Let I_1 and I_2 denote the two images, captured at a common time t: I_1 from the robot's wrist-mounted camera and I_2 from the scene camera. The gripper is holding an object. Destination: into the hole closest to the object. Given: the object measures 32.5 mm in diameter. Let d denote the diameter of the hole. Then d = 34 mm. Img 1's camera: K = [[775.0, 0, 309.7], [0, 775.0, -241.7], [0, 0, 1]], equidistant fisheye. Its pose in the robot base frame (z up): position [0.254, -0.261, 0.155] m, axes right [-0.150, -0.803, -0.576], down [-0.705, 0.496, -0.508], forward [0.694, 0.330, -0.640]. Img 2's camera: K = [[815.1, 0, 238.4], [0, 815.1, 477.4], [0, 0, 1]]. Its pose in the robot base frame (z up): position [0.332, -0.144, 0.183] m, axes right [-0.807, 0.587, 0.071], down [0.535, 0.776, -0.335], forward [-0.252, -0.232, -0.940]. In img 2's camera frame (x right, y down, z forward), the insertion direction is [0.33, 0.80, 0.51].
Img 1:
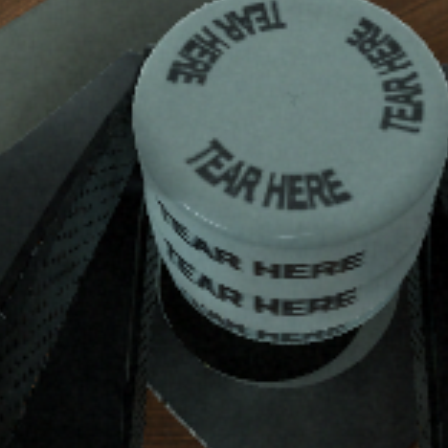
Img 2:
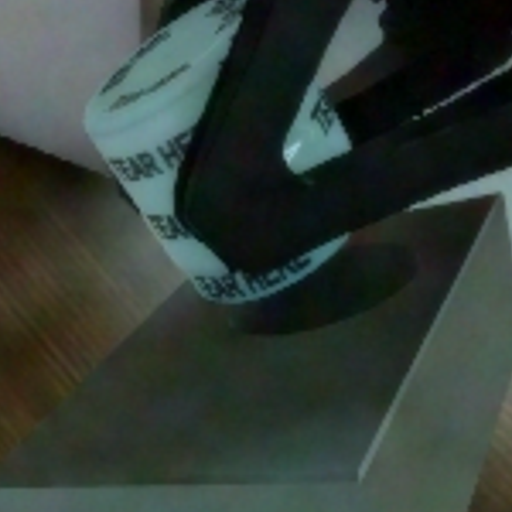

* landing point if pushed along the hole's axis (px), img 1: [278, 242]

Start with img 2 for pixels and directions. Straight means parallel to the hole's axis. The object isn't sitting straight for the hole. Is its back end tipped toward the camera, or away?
Toward

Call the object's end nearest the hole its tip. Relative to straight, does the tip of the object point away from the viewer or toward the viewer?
away
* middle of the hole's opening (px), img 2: [321, 286]

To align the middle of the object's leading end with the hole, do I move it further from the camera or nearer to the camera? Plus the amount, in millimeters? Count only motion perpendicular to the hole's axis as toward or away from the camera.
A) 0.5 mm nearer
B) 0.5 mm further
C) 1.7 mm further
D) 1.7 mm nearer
C

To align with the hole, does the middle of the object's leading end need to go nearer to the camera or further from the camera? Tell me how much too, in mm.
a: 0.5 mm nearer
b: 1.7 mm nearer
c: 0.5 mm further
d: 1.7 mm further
d
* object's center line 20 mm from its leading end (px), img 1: [290, 158]
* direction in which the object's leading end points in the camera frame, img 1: [-0.04, 0.86, 0.51]
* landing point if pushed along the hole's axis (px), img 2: [299, 297]
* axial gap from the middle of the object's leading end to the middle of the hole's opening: 10.6 mm
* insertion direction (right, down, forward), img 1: [-0.15, 0.68, 0.72]
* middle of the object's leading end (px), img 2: [280, 238]
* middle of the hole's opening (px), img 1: [279, 272]
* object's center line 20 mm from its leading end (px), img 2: [216, 132]

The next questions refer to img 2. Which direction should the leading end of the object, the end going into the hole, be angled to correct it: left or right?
left

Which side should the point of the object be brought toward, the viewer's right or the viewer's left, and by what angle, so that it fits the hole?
The viewer's left, 12°
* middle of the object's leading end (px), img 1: [287, 232]

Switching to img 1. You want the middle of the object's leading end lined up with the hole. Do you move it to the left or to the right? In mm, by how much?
0.2 mm right

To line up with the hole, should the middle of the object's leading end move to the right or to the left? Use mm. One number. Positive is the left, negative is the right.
-0.2

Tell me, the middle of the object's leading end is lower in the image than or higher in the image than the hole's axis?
higher
